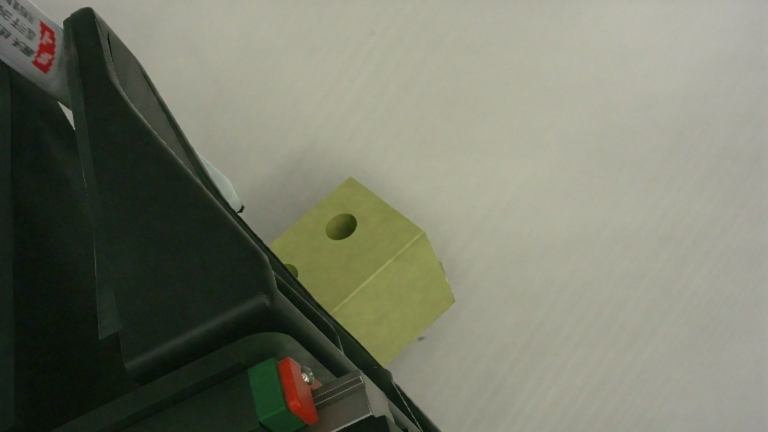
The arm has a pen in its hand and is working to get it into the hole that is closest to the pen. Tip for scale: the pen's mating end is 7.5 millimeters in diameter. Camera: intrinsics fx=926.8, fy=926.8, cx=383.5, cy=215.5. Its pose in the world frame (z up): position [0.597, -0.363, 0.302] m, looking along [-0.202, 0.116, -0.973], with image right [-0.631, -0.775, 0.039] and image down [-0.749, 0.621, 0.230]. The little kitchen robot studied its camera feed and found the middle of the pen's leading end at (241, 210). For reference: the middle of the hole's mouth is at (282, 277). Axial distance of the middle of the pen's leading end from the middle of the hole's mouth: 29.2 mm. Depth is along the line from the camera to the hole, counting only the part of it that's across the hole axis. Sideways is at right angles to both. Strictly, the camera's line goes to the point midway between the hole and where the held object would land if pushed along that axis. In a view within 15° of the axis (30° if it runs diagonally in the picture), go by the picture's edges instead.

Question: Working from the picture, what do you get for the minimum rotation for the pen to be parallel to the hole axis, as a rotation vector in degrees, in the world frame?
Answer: [8, 14, -5]
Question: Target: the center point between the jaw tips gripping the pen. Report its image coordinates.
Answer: (92, 87)
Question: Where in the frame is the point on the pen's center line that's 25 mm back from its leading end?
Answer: (192, 171)
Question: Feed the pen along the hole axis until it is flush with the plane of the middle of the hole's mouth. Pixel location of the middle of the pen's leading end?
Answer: (284, 276)
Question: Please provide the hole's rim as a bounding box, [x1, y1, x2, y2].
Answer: [266, 263, 298, 292]
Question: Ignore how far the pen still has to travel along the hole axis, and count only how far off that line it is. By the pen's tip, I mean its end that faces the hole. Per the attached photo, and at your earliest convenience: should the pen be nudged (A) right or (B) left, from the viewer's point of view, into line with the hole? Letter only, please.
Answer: B
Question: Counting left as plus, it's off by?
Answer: -1 mm
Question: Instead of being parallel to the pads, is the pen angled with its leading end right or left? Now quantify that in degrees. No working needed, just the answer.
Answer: 0°
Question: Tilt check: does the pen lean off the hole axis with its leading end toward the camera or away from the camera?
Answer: Away
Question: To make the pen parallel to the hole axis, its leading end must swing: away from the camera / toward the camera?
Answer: Toward
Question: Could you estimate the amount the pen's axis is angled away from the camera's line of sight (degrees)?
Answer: 34
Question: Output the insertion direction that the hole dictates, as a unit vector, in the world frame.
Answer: [-0.79, 0.24, -0.57]
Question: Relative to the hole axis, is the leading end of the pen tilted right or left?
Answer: Right
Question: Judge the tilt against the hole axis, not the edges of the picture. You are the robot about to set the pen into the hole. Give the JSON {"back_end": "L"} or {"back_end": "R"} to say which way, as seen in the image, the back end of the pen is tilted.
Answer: {"back_end": "L"}
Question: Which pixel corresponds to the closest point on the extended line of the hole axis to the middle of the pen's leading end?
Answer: (238, 212)
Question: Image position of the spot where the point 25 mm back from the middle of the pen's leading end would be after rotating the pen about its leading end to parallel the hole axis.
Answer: (196, 144)
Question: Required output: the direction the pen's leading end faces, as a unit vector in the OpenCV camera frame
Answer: [0.30, 0.35, 0.89]
